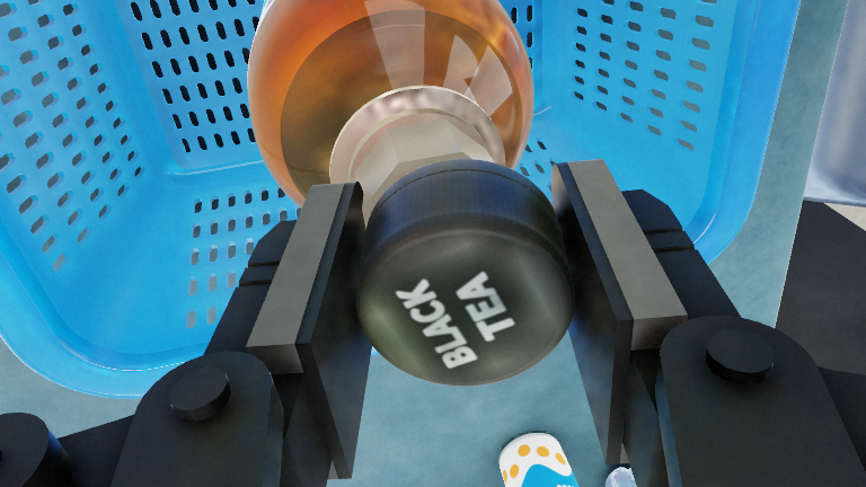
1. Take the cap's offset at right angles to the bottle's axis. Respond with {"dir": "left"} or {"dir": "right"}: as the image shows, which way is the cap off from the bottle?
{"dir": "right"}
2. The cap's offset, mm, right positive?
2.3 mm
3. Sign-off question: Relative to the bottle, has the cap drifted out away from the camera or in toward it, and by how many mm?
Out away from the camera, 3.0 mm
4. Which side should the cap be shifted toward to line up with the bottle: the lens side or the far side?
the lens side
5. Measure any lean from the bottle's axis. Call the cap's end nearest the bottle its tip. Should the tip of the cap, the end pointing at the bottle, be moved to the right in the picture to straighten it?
No
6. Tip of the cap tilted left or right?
Right
